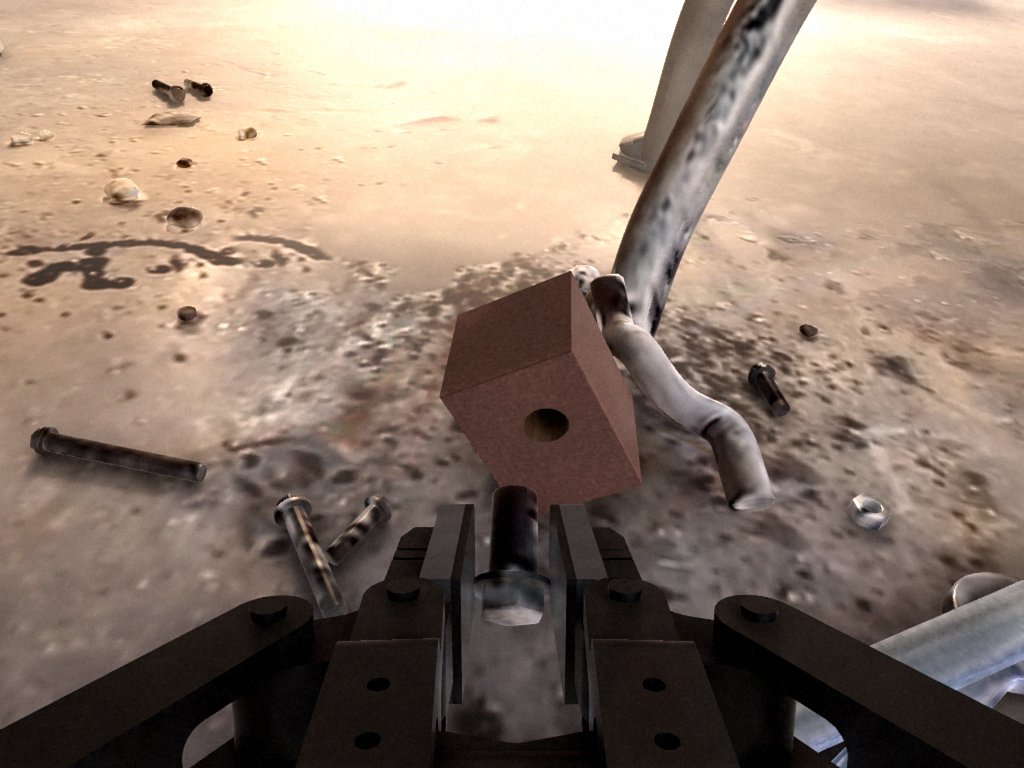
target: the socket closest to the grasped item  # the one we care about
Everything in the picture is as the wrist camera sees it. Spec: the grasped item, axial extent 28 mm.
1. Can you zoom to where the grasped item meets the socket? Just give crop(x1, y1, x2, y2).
crop(370, 380, 730, 740)
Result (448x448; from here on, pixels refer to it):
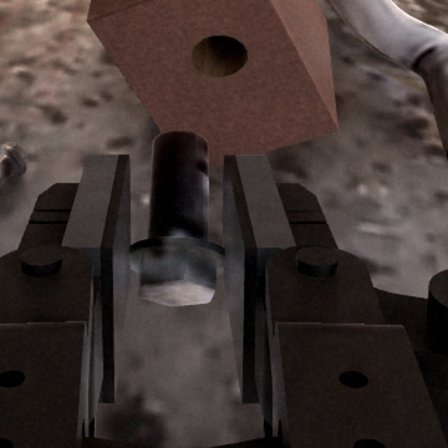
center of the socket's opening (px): (219, 56)
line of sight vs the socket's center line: 40 degrees
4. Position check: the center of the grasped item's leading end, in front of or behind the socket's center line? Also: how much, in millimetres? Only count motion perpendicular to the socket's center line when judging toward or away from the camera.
2 mm in front
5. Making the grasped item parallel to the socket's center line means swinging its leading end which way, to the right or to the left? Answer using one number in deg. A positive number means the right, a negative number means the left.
1
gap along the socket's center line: 27 mm
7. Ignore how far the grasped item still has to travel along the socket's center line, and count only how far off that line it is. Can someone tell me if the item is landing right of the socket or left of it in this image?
It's landing left of it.
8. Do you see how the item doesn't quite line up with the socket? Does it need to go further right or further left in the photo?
It needs to go further right.
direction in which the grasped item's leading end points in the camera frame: [0.05, -0.80, 0.59]
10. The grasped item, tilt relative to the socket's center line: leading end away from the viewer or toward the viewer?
toward
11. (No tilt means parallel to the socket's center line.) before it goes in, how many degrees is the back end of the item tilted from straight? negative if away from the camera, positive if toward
-17°
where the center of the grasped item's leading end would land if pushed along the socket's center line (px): (188, 47)
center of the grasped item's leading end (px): (180, 143)
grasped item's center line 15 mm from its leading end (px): (176, 221)
